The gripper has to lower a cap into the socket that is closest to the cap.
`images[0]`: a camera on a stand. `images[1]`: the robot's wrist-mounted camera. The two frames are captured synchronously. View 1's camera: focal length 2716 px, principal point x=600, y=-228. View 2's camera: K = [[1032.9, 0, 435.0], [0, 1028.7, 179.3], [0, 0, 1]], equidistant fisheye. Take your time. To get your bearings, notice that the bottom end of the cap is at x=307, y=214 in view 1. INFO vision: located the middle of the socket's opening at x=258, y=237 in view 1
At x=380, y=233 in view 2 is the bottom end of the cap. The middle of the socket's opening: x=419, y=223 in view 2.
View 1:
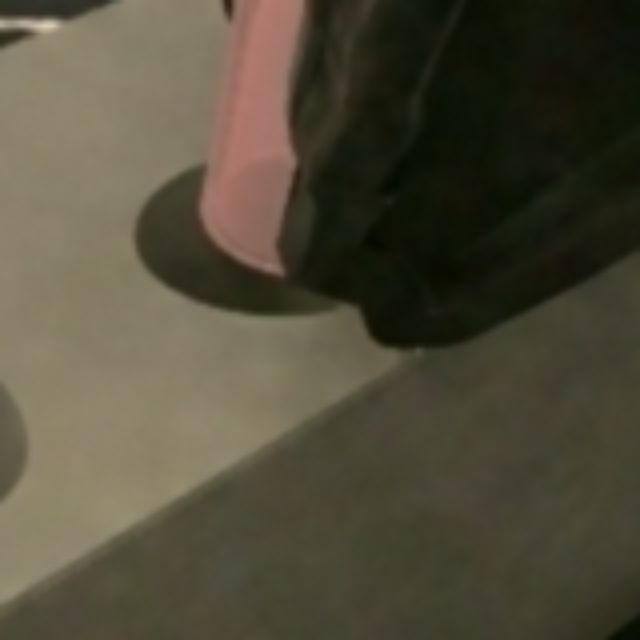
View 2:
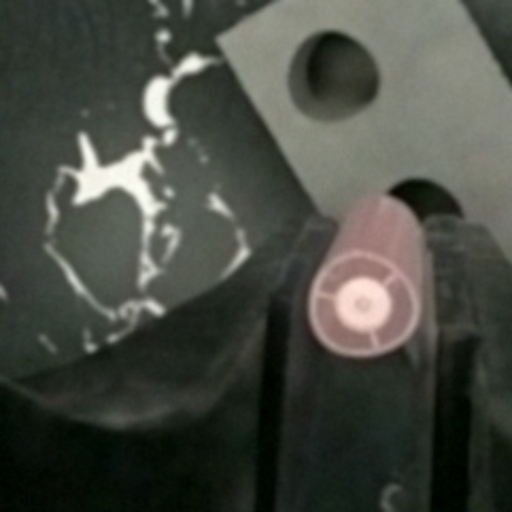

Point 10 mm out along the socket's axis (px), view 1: x=286, y=97
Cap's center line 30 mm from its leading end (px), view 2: x=367, y=286
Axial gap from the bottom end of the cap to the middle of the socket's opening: 6.3 mm
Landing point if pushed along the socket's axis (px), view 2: x=382, y=225
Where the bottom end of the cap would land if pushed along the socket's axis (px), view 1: x=289, y=302
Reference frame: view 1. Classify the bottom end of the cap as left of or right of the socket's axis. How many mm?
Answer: Right, 2.4 mm
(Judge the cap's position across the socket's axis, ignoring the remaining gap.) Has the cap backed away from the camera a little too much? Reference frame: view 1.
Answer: No
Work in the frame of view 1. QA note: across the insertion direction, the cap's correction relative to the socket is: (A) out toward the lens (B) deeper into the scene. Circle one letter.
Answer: B
